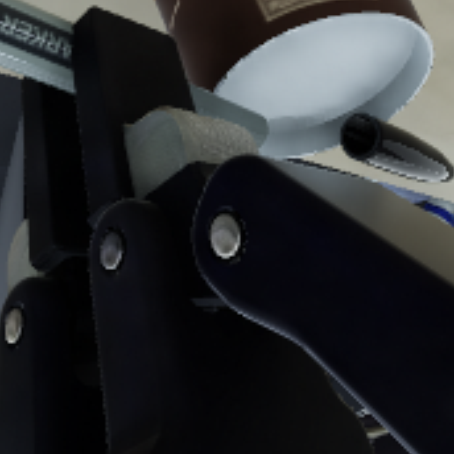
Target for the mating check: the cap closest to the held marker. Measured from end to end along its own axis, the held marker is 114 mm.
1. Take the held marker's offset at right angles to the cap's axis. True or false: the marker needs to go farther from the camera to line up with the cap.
False

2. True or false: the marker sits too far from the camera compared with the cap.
True

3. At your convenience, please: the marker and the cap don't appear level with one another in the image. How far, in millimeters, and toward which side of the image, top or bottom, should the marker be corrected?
Toward the top, 9 mm

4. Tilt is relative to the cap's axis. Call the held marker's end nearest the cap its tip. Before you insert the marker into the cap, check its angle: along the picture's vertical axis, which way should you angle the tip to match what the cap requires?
Up

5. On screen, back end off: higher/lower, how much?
Higher, 1.9°

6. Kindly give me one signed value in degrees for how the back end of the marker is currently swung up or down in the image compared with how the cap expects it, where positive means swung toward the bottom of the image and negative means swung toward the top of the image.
-1.9°

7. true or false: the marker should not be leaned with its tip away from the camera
false

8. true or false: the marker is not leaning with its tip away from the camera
true

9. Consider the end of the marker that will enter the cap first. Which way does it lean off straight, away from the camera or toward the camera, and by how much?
Toward the camera, 2.0°
